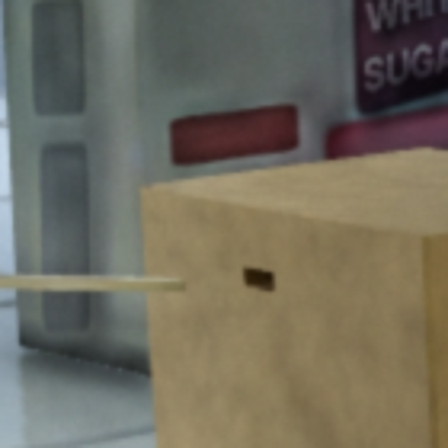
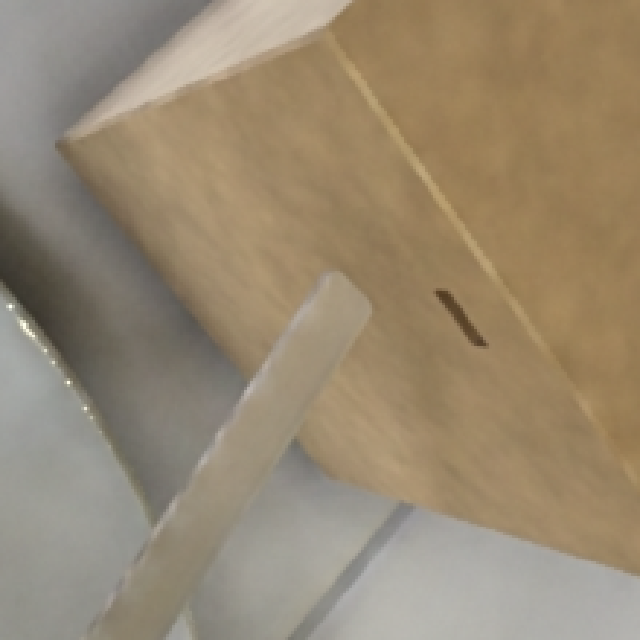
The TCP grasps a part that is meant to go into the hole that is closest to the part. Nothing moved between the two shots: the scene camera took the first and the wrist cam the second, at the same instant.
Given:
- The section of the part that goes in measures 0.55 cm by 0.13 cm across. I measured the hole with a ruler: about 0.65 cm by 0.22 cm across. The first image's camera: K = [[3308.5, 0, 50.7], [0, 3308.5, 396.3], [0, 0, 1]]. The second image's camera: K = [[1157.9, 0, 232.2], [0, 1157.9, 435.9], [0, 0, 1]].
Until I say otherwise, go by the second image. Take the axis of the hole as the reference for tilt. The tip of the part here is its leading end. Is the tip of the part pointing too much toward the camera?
No
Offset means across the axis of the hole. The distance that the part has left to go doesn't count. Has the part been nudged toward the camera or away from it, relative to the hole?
Toward it
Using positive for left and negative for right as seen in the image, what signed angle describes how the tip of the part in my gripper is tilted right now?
10.5°
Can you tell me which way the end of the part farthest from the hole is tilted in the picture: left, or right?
Right
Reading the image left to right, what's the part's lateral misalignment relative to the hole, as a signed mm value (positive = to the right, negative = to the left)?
-8.2 mm
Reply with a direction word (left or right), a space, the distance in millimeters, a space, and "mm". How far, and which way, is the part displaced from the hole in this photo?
left 8.2 mm
